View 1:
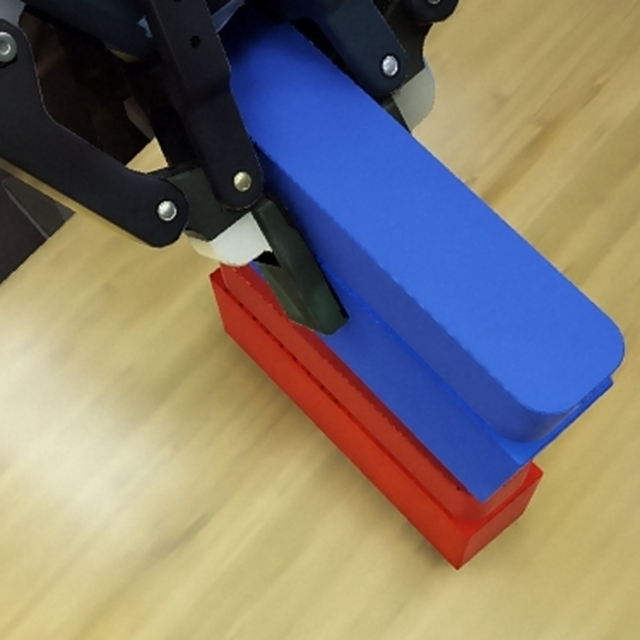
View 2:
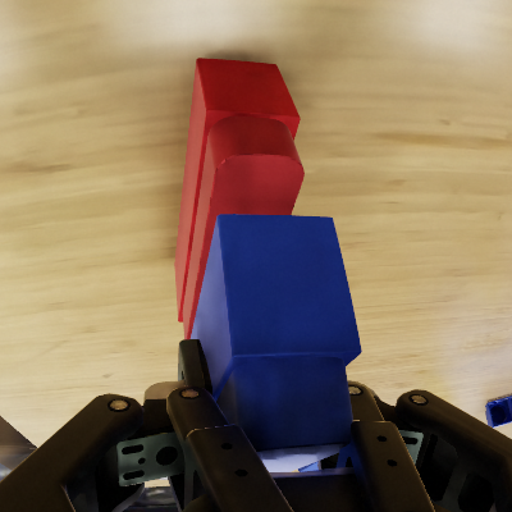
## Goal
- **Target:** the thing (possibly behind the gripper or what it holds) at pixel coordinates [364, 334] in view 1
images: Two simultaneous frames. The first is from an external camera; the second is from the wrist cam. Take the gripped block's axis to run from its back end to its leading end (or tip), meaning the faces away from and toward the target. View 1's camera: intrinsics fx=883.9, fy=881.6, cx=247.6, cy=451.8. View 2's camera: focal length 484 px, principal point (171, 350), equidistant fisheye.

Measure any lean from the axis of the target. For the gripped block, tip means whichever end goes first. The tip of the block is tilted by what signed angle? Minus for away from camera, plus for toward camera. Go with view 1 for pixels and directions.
-6°
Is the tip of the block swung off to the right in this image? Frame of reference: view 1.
No.
